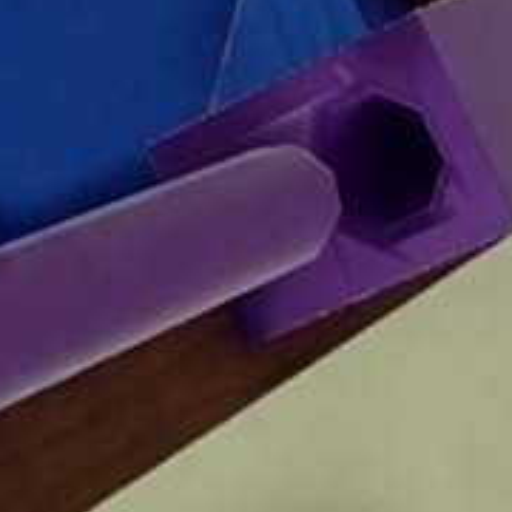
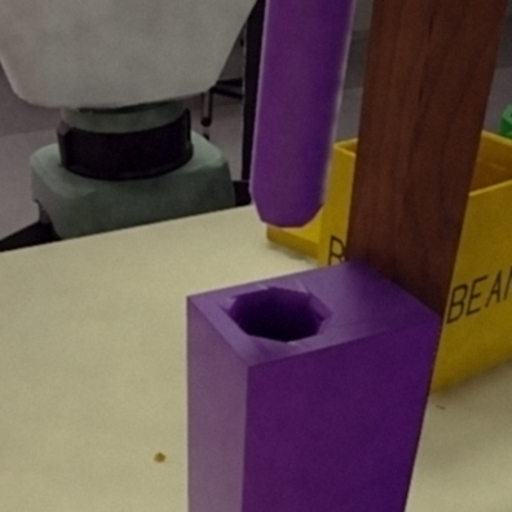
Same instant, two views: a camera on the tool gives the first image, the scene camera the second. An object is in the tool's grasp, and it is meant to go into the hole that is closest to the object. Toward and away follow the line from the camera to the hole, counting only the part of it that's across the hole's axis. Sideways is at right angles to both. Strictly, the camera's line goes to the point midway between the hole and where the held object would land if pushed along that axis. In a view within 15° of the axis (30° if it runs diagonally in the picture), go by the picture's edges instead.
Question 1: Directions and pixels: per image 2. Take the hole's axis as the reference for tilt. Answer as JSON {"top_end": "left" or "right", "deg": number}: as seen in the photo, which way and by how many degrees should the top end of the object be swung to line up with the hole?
{"top_end": "left", "deg": 3}

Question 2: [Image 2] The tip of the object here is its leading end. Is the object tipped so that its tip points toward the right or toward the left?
Its tip points toward the left.

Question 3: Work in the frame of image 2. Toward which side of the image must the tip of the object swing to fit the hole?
Right
